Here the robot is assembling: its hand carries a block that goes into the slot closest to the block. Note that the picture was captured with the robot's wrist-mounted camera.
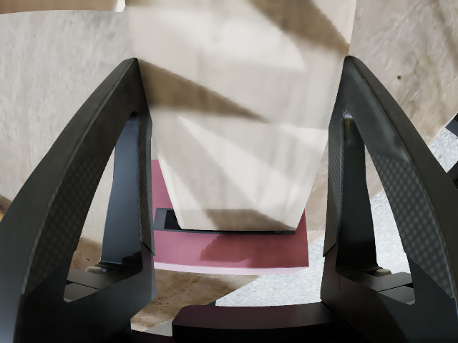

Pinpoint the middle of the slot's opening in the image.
x=222, y=222
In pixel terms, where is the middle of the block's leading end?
x=238, y=225
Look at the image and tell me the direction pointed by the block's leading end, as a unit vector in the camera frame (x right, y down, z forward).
[0.02, 0.73, 0.68]
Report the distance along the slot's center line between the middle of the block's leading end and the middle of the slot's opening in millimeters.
1.6 mm
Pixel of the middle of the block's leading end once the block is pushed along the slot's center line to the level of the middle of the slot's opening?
x=238, y=225
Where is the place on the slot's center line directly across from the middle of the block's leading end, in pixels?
x=222, y=221
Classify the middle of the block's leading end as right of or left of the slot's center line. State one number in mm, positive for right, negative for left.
+7.5
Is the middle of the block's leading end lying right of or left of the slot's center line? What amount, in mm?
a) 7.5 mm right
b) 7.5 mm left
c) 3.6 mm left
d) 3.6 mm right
a
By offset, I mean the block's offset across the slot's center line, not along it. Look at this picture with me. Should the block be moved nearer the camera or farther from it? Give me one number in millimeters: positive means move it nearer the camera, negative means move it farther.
-2.9 mm
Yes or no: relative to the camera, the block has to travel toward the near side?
No
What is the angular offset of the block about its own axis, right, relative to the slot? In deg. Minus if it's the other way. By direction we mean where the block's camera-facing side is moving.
+1
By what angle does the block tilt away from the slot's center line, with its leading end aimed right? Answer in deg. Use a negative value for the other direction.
-3
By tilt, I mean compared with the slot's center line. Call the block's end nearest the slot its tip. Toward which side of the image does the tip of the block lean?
Left
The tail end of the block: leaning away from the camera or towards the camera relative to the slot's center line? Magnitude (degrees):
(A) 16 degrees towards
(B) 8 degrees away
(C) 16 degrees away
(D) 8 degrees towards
C
